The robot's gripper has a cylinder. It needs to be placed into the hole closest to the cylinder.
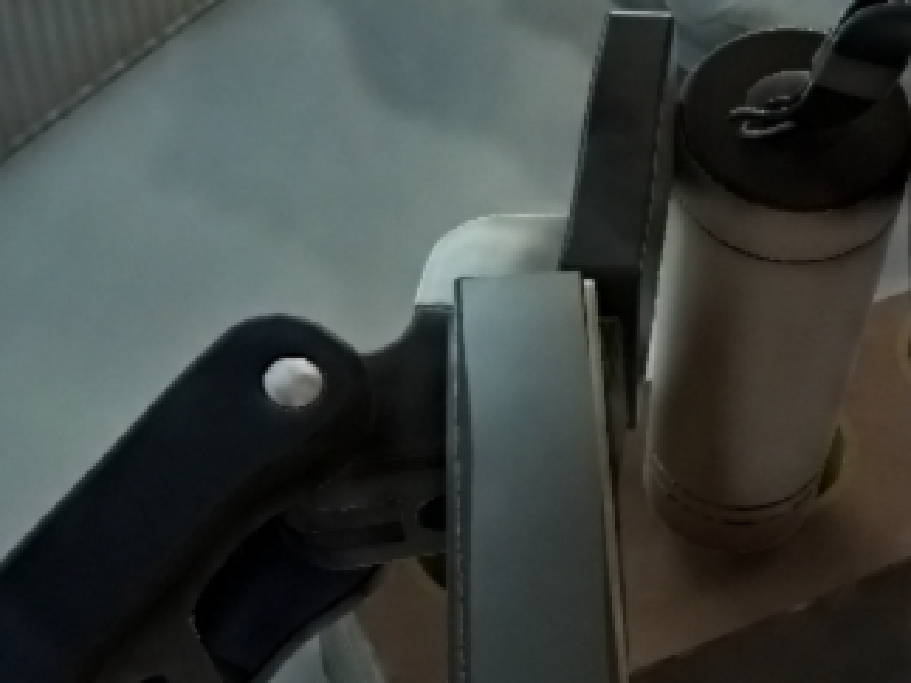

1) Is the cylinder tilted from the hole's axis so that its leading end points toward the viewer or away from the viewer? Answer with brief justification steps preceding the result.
If it were straight, the cylinder would be seen about 38° from end-on
It's seen about 26° from end-on
Its back end leans 38 - 26 = 12° toward the viewer, so its leading end points away from the viewer
So: Away
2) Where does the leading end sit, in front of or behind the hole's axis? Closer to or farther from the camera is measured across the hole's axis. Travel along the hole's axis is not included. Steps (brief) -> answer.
Leading end at (730, 478), hole at (762, 443)
Gap along the axis ≈ 5.4 mm
Pushed straight in, it lands at (726, 499)
Its miss has a component of 62.0 px toward the viewer
Scale that way ≈ 4.98 px/mm
Offset = 62.0 / 4.98 = 12.4 mm
So: In front
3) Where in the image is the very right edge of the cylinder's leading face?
(815, 493)
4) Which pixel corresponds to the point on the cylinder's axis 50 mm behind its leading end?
(763, 304)
